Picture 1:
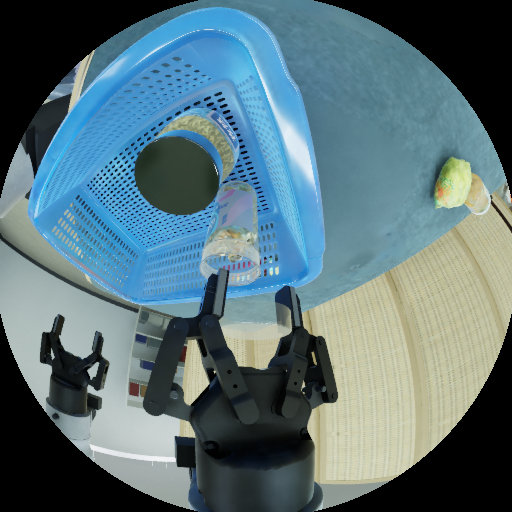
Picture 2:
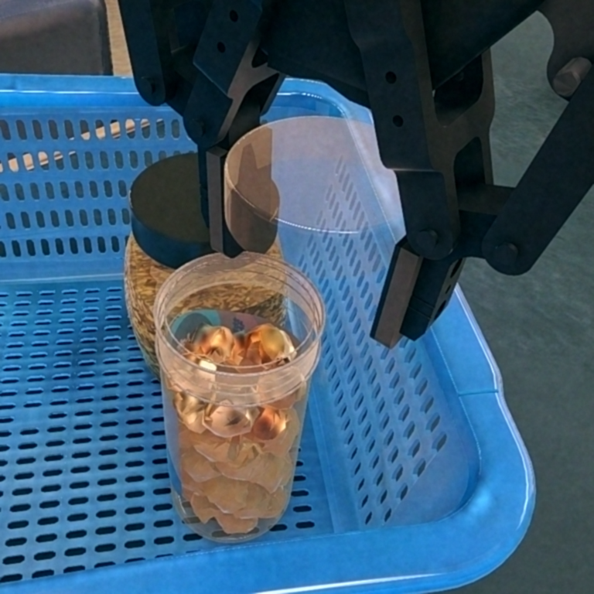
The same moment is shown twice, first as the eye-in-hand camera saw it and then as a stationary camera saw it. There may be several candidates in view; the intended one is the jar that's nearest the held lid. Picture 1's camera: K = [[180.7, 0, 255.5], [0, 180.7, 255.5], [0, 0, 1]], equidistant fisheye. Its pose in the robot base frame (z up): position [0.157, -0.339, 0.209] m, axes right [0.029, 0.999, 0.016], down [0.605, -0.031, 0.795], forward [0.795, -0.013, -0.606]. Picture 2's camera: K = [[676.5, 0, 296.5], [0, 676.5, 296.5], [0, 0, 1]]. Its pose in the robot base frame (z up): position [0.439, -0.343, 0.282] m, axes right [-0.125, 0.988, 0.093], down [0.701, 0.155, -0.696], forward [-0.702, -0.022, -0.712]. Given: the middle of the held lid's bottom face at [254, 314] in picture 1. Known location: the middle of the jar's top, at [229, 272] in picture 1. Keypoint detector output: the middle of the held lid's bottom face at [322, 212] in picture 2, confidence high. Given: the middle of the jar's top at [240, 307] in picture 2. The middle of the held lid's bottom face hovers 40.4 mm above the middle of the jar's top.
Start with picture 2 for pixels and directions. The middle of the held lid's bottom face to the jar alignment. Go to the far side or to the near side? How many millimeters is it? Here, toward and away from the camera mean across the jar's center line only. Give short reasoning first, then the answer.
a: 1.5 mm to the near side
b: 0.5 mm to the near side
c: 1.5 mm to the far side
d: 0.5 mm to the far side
Picture 2: leading end at [322, 212], jar at [240, 307]
Picture 1: leading end at [254, 314], jar at [229, 272]
Let g be the gap along the axis, d the offset away from picture 2's camera, and s the offset to the right in picture 2
s ≈ 21.5 mm
In picture 2 it looks 27.8 mm out along the axis: 0.69 g + 0.73 d - 0.05 s = 27.8
In picture 1 it looks 30.5 mm out along the axis: 0.85 g - 0.51 d - 0.14 s = 30.5
Solving: g = 40.3 mm, d = 1.5 mm
So: a
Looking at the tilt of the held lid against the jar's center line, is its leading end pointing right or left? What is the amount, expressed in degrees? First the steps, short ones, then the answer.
Leading end at [322, 212]
10 mm back along its center line: [326, 182]
If it were straight, that would be at [327, 183]
The difference has a component of 1.1 px left
At about 3.71 px/mm, that's 1.1 / 3.71 = 0.3 mm
Its back end leans asin(0.3 / 10) = 2° that way, so its leading end points right
So: right, 2 degrees
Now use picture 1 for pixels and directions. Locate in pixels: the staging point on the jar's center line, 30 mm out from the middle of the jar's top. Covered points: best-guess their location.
[227, 303]
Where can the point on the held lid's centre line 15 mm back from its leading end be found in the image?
[253, 333]
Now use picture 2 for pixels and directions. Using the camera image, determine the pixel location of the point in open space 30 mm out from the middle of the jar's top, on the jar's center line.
[244, 236]
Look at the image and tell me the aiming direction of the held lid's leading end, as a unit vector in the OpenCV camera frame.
[-0.06, 0.71, 0.70]
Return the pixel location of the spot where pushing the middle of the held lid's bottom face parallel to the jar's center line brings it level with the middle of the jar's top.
[307, 310]
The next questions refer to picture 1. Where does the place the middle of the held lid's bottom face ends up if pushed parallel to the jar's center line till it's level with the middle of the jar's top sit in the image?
[253, 269]
